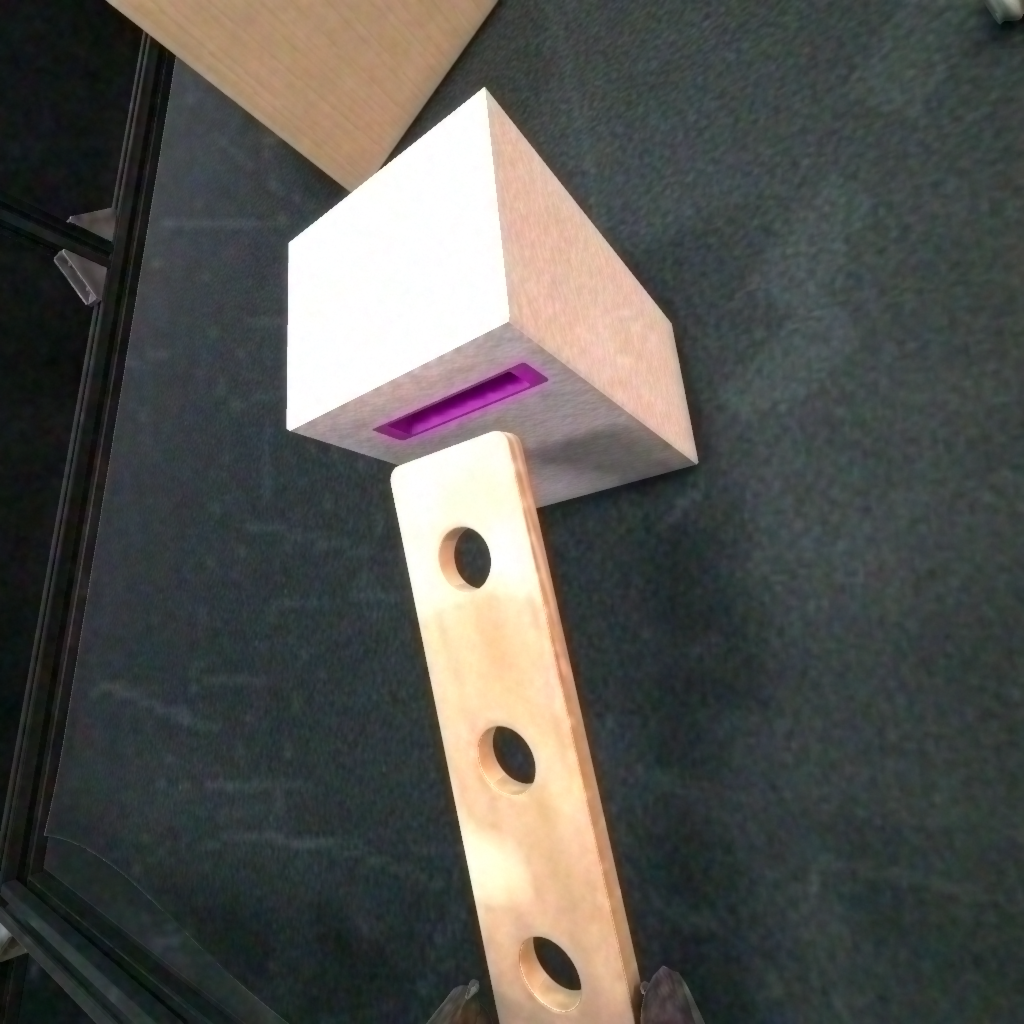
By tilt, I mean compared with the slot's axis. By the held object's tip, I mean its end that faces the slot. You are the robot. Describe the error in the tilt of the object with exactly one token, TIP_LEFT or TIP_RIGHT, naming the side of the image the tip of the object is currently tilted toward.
TIP_LEFT
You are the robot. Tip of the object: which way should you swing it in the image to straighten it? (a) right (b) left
a
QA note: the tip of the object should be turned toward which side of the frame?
Right
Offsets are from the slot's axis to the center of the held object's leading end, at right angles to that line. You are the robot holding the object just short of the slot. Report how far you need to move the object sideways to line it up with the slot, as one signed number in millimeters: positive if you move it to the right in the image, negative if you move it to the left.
+2 mm
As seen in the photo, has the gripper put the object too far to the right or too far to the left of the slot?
It has put it too far to the left.
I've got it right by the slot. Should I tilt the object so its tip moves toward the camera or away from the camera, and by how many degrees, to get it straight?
Tip away from the camera, 9°
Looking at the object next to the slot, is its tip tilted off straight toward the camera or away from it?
Its tip is tilted off toward the camera.
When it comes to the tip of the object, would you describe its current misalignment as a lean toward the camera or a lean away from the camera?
Toward
